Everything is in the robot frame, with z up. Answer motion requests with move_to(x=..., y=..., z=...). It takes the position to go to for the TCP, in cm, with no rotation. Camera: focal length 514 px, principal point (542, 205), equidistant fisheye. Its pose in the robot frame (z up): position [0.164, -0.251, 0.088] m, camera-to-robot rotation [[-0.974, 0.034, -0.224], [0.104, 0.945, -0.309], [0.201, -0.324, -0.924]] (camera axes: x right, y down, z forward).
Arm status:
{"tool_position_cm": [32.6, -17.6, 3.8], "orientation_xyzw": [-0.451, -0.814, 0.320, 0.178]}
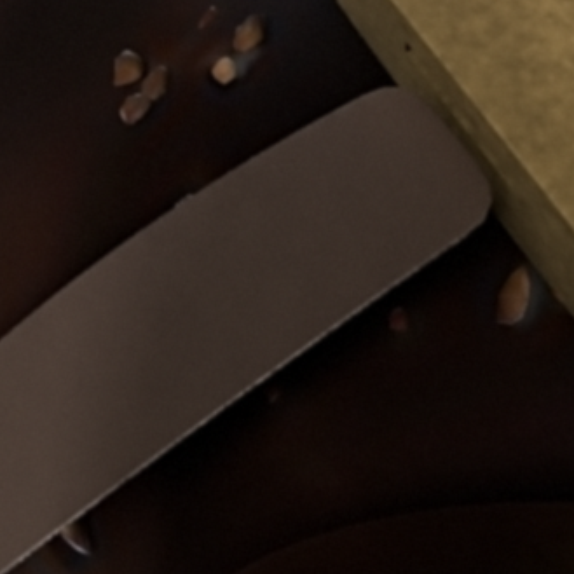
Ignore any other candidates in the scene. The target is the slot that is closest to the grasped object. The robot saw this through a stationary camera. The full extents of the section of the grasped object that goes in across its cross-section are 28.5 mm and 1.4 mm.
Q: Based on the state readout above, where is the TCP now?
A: [32.6, -17.6, 3.8]
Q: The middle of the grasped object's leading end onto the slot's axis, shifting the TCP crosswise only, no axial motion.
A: move_to(x=32.8, y=-17.9, z=3.9)
